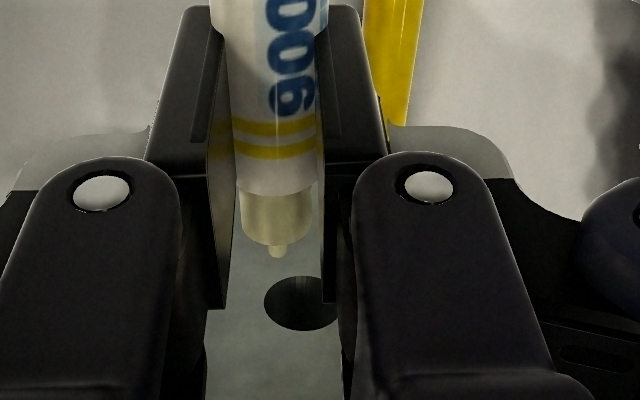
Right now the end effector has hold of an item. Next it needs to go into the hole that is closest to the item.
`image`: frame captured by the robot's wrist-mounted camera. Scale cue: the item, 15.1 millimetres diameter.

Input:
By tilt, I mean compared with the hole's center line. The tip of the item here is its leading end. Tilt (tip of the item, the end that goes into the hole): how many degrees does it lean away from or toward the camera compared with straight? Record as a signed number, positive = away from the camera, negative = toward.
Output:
5°
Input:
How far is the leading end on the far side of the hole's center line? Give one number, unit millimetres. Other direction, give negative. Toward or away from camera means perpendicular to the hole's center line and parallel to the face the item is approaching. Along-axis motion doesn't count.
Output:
-8
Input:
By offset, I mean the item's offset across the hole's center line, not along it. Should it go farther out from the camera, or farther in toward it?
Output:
Farther out from the camera, 8 mm.
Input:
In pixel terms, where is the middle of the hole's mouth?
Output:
(303,302)
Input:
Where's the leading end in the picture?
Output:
(277,255)
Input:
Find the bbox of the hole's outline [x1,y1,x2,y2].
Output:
[263, 275, 342, 330]
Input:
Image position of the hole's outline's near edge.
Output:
(303,331)
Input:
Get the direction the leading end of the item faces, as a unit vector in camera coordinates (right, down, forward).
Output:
[-0.02, 0.77, 0.64]
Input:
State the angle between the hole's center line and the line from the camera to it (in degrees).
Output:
46
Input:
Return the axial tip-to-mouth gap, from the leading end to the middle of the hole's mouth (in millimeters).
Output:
19
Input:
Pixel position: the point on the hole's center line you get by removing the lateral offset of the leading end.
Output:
(305,226)
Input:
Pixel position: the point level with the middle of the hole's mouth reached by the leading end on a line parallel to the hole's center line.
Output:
(277,331)
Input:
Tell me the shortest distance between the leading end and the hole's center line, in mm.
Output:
10
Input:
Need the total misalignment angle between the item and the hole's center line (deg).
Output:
6
